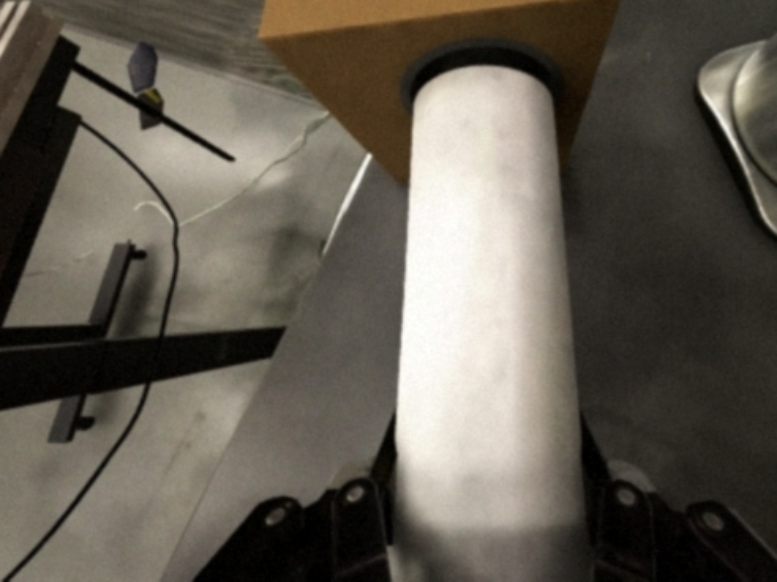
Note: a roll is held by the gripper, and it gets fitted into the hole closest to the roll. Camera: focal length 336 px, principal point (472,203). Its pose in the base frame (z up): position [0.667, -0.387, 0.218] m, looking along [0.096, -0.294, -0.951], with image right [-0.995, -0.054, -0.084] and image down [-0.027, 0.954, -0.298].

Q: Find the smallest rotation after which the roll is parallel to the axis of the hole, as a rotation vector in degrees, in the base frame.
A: [0, 0, 1]

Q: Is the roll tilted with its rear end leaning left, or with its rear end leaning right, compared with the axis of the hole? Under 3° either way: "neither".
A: neither

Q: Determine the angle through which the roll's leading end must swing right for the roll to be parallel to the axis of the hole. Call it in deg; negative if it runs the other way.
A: -1.3

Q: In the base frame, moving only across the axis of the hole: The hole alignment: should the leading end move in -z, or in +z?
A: -z

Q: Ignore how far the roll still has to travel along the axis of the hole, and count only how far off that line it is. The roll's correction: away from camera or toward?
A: Away from the camera.

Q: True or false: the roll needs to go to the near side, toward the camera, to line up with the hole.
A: False

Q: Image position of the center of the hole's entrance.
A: (481,99)

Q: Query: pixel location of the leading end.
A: (482,111)

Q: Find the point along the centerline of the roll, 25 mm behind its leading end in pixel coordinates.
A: (483,159)

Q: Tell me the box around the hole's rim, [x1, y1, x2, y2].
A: [409, 46, 554, 135]

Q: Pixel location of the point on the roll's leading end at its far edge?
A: (484,143)

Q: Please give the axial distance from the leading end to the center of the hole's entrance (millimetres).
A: 8.5 mm

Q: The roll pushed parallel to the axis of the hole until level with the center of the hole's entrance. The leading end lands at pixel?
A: (482,96)
